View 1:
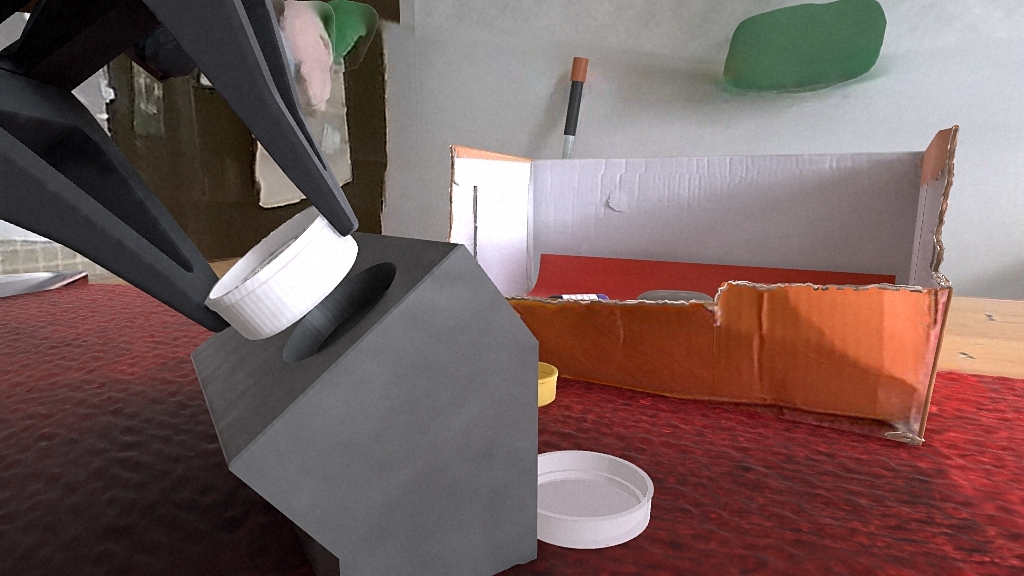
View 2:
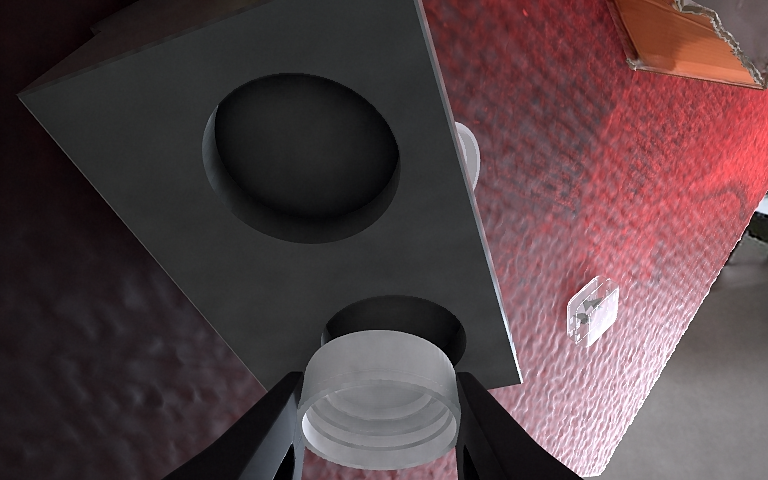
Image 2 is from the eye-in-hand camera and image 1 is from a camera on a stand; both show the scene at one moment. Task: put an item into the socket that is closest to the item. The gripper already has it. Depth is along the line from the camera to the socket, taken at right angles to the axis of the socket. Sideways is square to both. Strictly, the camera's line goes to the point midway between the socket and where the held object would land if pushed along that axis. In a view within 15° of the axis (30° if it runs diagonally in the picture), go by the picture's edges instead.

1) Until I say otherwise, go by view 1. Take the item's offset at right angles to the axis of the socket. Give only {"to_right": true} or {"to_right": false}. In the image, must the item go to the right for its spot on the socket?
{"to_right": true}

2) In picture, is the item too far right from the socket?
No

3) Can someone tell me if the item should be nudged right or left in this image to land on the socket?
It should be nudged right.
